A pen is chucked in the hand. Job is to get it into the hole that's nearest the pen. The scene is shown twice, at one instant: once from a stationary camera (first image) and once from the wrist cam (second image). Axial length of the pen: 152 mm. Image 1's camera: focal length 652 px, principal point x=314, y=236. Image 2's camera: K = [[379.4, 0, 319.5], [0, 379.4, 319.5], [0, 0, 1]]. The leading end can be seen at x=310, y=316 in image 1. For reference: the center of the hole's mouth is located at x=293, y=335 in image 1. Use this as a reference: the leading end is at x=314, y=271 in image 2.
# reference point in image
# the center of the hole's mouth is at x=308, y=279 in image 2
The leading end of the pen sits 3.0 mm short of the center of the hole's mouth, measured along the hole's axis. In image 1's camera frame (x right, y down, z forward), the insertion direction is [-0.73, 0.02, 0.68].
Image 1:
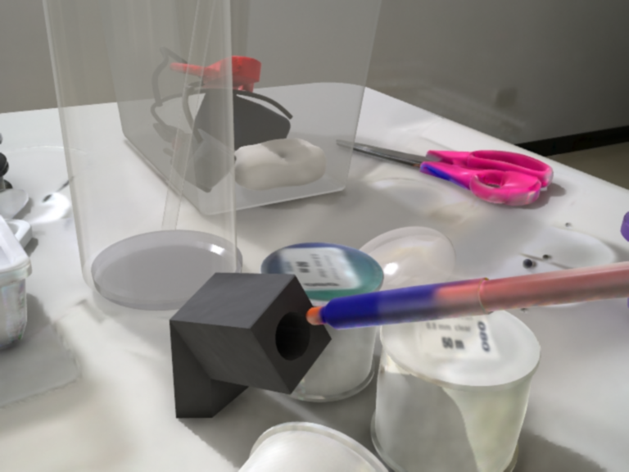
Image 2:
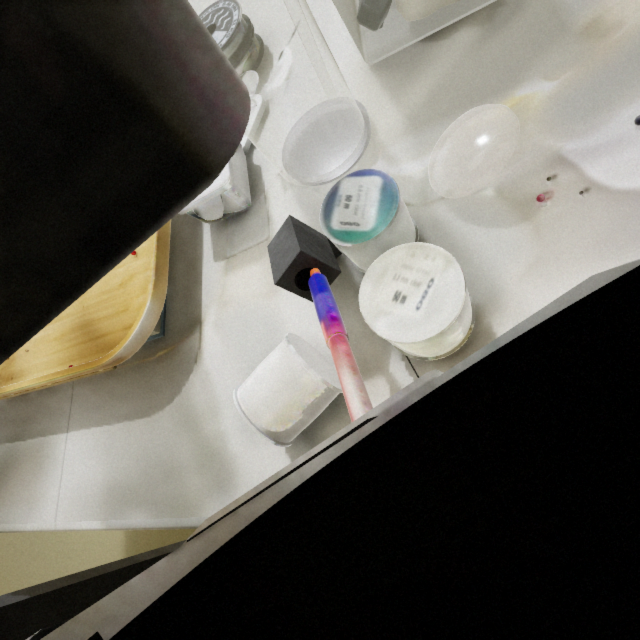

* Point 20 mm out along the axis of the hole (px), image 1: x=340, y=341
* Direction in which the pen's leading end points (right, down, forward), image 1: [-0.73, 0.16, 0.67]
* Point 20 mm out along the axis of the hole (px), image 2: x=315, y=301
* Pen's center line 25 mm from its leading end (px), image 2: x=322, y=294
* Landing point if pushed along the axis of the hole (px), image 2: x=313, y=268
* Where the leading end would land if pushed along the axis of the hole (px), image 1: x=303, y=316
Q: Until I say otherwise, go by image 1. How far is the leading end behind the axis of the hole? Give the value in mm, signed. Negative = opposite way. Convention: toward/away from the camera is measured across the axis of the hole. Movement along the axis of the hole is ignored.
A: 3.8
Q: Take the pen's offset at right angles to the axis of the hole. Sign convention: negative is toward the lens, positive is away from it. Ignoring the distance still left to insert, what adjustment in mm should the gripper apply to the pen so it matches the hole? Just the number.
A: -3.8
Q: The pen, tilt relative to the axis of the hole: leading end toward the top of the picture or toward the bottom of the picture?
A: Down
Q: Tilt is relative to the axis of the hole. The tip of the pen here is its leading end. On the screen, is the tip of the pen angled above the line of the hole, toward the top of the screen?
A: No
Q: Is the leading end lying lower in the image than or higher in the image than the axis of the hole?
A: Higher
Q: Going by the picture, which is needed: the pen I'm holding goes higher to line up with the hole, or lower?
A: lower
